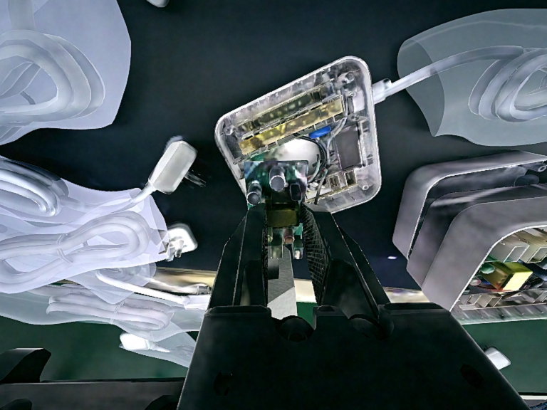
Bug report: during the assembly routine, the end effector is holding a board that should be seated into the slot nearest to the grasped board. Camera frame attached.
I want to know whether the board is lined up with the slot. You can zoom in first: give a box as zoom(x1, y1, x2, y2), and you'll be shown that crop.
zoom(210, 140, 380, 310)
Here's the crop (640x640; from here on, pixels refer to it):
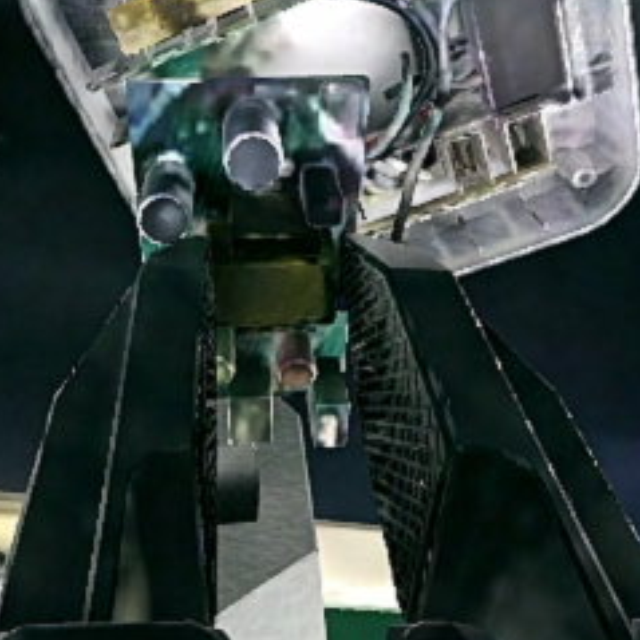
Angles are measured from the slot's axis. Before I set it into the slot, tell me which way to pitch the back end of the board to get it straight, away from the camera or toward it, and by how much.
Away from the camera by 2°
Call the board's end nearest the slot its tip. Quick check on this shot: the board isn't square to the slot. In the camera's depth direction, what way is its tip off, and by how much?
Away from the camera, 2°
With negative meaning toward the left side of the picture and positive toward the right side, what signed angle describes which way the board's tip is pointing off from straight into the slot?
-6°
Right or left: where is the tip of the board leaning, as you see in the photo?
left
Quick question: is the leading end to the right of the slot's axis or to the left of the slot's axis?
right
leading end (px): [250, 420]
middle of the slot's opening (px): [163, 488]
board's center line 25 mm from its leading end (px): [250, 311]
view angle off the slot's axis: 41°
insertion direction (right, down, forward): [0.11, 0.85, 0.51]
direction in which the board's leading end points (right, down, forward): [0.01, 0.85, 0.53]
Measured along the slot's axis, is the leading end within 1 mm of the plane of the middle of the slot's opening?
no
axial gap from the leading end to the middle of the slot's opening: 16.1 mm
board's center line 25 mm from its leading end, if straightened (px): [234, 311]
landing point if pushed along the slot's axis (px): [258, 480]
